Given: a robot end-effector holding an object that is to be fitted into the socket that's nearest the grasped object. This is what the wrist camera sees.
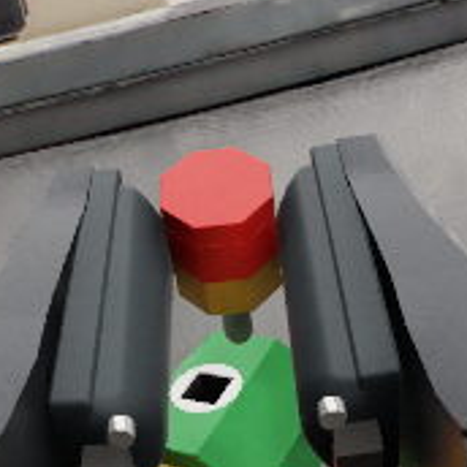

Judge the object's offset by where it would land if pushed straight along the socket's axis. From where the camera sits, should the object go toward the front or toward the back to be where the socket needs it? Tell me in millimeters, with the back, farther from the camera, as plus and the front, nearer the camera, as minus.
+1.3 mm
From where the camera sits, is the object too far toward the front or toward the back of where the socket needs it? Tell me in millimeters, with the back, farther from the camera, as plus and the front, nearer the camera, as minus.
-1.3 mm
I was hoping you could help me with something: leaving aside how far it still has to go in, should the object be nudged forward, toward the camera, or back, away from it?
back
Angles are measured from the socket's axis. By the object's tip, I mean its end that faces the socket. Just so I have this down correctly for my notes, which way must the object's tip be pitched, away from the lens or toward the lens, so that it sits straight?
Toward
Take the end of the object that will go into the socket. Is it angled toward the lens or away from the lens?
Away from the lens
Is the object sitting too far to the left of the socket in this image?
No
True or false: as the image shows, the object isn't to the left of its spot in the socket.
True
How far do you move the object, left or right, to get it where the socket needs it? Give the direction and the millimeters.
8.1 mm left
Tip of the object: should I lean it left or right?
Right.
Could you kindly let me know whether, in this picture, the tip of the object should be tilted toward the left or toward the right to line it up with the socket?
The tip should be tilted toward the right.
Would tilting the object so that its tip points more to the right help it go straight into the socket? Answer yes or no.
yes
